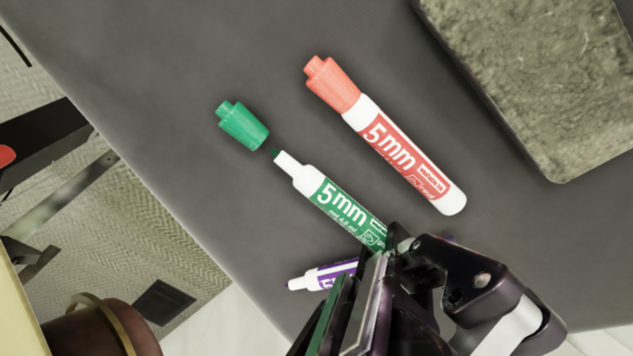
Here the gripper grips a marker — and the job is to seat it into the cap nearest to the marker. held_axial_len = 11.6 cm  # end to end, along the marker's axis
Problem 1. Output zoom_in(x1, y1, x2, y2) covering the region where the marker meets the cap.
zoom_in(230, 110, 330, 210)
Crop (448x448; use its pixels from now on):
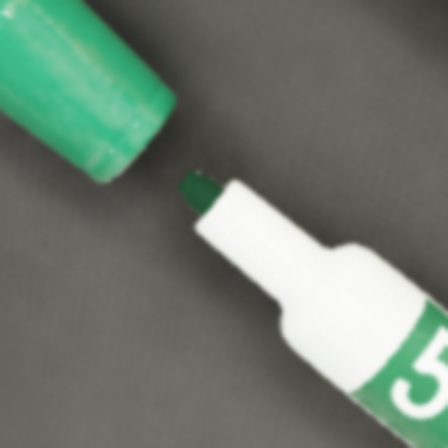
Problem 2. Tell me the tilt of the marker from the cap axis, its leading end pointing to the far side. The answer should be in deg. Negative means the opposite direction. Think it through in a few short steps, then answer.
Leading end at x=183, y=178
30 mm back along its center line: x=356, y=320
If it were straight, that would be at x=346, y=318
The difference has a component of 11.6 px to the near side
At about 2.42 px/mm, that's 11.6 / 2.42 = 4.8 mm
Its rear end leans asin(4.8 / 30) = 9° that way, so its leading end points to the far side
So: +9
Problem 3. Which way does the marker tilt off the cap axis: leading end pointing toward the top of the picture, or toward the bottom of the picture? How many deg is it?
Down, 1°
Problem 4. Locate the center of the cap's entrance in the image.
x=139, y=140
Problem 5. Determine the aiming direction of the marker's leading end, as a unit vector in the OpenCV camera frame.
[-0.76, -0.63, -0.19]
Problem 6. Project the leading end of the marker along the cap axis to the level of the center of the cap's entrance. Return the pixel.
x=142, y=143
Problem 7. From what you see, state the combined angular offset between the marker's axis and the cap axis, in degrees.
9°
